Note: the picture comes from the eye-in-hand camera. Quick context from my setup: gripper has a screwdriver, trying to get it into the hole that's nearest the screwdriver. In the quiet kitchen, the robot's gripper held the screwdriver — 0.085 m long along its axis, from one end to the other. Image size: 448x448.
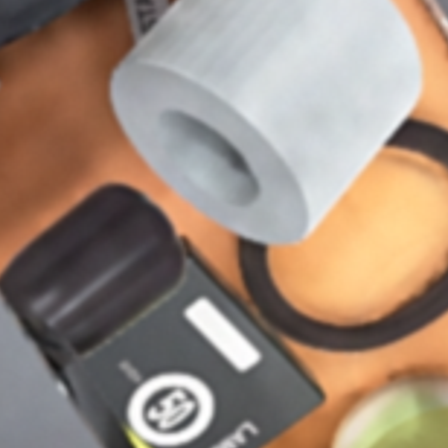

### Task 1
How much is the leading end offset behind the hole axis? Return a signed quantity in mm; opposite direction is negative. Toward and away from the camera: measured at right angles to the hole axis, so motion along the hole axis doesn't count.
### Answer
-0.4
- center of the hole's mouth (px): (206, 159)
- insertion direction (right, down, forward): [0.64, -0.75, 0.17]
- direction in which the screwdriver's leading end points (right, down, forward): [0.76, -0.61, 0.21]
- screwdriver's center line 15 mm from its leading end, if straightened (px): (108, 279)
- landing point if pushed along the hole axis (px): (209, 161)
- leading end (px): (157, 222)
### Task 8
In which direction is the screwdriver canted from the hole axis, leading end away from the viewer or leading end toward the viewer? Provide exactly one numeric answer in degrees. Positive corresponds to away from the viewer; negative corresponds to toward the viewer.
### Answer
2
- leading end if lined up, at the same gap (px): (153, 220)
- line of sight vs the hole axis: 67°
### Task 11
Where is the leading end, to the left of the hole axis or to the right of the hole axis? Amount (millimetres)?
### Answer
0.8 mm right
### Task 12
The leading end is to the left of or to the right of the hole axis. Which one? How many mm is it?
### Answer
0.8 mm right
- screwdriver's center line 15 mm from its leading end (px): (98, 268)
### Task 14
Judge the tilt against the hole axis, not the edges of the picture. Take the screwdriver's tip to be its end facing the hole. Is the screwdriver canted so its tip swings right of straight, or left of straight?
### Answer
Right
